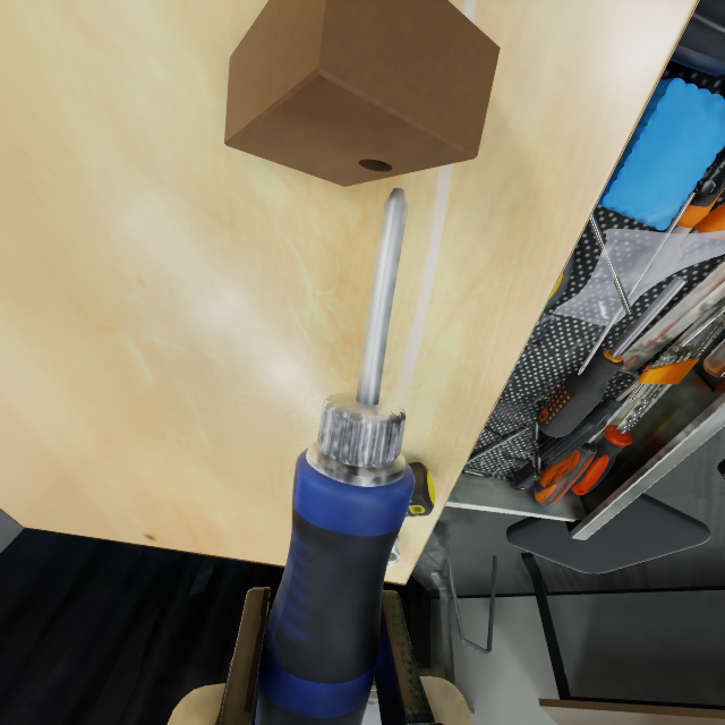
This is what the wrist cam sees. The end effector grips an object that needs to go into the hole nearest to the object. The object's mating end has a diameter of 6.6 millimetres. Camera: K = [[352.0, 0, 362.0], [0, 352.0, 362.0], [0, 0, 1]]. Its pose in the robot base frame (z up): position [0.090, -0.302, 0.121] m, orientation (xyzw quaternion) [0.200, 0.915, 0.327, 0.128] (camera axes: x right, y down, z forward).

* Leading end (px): (399, 189)
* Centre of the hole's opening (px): (375, 165)
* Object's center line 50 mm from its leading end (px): (365, 376)
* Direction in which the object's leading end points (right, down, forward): [0.17, -0.98, -0.14]
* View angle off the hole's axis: 73.7 deg
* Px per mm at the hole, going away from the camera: 1.3
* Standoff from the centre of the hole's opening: 4.8 mm
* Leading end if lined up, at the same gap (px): (372, 185)
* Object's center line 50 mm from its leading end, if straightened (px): (368, 373)
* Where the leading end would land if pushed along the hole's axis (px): (402, 170)
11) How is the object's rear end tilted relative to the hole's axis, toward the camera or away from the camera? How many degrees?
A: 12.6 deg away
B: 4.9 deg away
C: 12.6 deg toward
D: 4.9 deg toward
D
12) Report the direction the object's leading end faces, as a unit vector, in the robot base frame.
[-0.48, -0.69, -0.55]
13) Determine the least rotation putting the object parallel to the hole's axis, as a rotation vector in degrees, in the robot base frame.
[-4, 2, 1]
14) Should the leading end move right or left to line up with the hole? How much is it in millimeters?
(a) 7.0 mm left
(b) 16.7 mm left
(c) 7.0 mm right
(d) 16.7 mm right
a
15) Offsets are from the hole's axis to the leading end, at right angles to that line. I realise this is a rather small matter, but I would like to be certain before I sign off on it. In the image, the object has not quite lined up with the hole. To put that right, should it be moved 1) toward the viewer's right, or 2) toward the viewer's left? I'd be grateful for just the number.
2
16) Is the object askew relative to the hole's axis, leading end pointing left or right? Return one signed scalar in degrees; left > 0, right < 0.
-0.7
